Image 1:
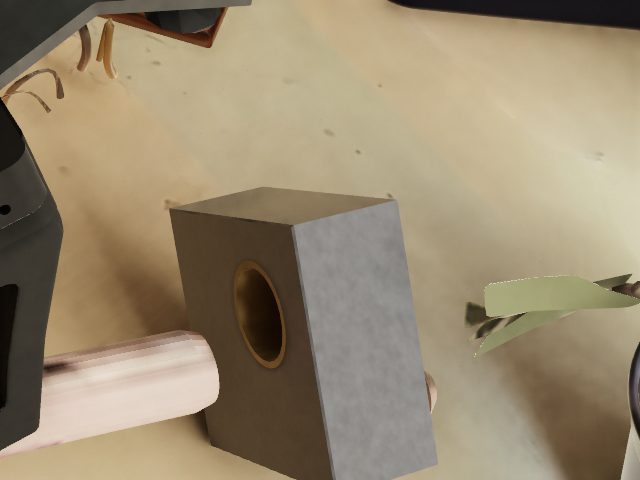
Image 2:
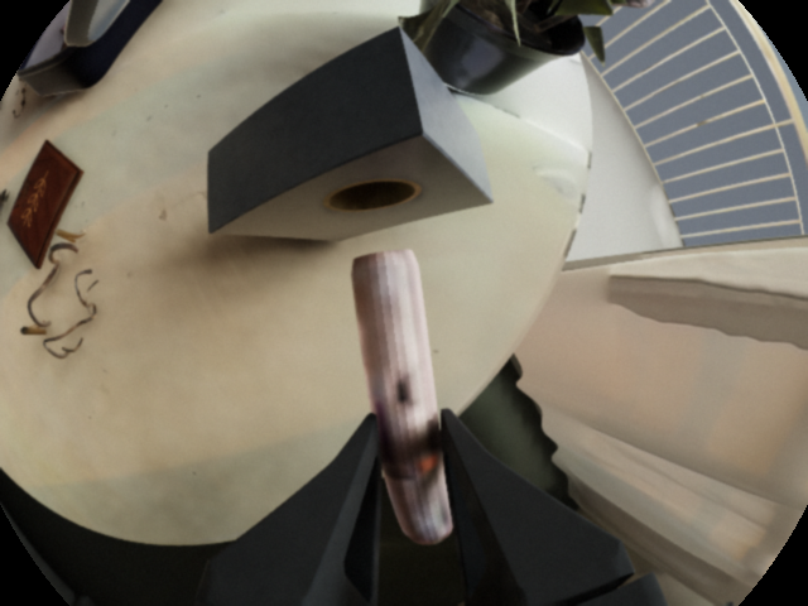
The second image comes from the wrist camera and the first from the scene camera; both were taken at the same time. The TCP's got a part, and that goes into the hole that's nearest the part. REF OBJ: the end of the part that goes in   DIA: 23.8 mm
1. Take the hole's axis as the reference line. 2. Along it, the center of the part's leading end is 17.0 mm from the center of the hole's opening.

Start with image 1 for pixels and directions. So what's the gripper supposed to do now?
Shift the part 10.0 mm up in the image and 8.7 mm toward the camera. Then guide it straight in.
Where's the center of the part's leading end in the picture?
(202, 367)
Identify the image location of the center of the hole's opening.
(259, 314)
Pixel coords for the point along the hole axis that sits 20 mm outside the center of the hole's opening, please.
(194, 331)
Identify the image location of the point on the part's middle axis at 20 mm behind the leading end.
(136, 385)
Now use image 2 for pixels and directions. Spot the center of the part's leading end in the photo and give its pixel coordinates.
(382, 255)
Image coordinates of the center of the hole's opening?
(372, 197)
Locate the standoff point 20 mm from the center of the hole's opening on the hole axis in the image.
(381, 260)
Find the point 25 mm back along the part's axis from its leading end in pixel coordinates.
(393, 327)
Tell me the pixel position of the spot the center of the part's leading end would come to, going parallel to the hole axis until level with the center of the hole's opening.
(375, 208)
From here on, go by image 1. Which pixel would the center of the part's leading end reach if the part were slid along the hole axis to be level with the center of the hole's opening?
(256, 352)
